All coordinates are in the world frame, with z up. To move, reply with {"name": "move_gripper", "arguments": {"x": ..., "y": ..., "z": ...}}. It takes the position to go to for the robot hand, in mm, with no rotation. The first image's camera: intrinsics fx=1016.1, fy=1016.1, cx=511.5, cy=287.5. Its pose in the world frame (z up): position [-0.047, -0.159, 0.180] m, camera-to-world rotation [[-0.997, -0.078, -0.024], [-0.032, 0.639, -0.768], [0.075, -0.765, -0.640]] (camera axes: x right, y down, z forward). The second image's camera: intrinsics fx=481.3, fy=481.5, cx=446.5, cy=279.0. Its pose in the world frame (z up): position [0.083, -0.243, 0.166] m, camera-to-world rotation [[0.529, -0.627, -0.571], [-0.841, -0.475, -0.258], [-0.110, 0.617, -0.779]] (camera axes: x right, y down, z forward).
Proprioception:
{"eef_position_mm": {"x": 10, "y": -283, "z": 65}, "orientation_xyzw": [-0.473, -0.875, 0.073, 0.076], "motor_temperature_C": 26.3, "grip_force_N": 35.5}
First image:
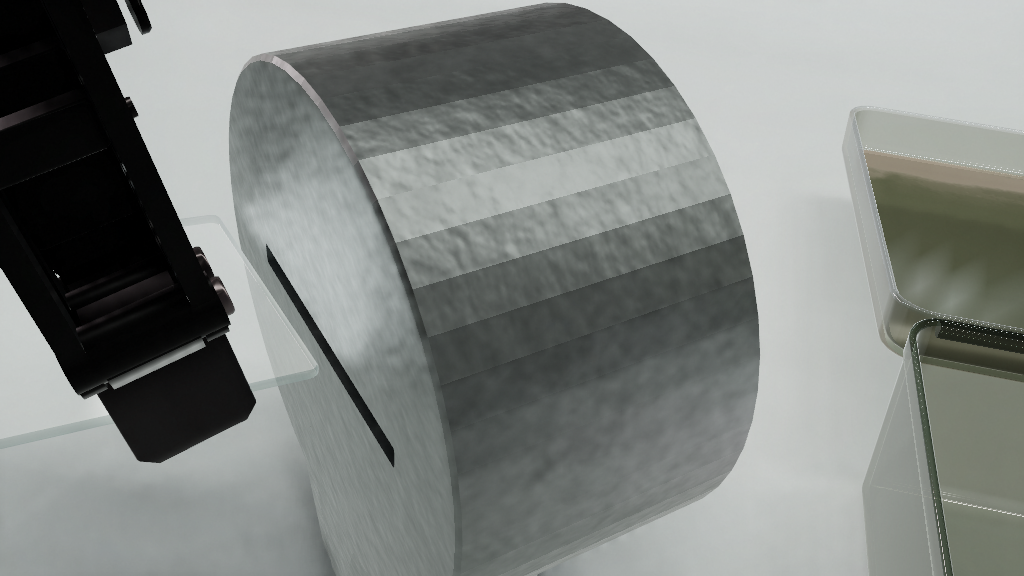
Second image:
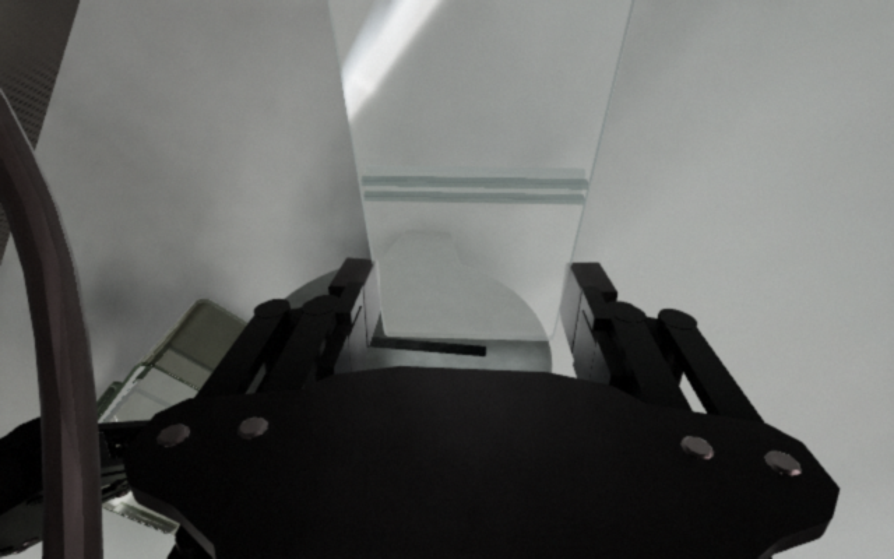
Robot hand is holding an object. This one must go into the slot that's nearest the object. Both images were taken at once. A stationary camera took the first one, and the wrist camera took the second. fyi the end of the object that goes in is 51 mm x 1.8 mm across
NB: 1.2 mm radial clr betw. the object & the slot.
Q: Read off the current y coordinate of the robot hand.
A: -283
